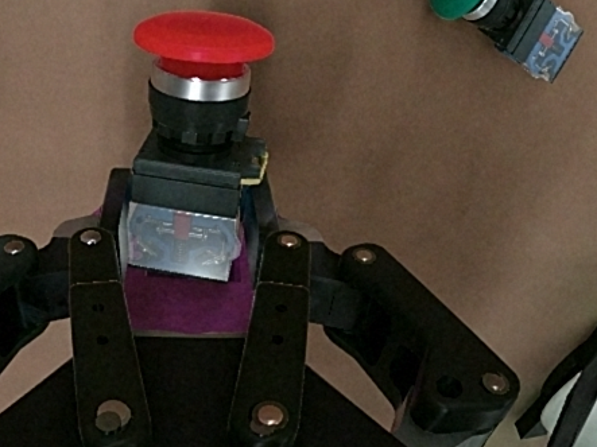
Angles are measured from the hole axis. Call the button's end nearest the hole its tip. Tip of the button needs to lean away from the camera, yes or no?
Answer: Yes

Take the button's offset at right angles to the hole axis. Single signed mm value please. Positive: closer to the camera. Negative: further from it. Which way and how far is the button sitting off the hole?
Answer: 33.0

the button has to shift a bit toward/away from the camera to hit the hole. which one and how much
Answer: away, 33.0 mm

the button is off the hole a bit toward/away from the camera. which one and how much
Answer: toward, 33.0 mm

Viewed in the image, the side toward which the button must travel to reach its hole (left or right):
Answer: Right

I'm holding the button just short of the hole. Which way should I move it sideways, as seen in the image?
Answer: Right.

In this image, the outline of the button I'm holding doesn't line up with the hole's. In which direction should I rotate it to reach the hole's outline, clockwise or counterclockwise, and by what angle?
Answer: Counterclockwise, 10°.

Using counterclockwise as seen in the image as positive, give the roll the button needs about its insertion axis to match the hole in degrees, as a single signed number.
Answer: 10

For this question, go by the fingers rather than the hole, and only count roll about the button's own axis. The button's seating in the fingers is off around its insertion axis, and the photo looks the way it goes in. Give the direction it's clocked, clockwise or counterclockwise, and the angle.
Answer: clockwise, 10°

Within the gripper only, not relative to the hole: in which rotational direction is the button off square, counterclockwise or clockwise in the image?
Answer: Clockwise
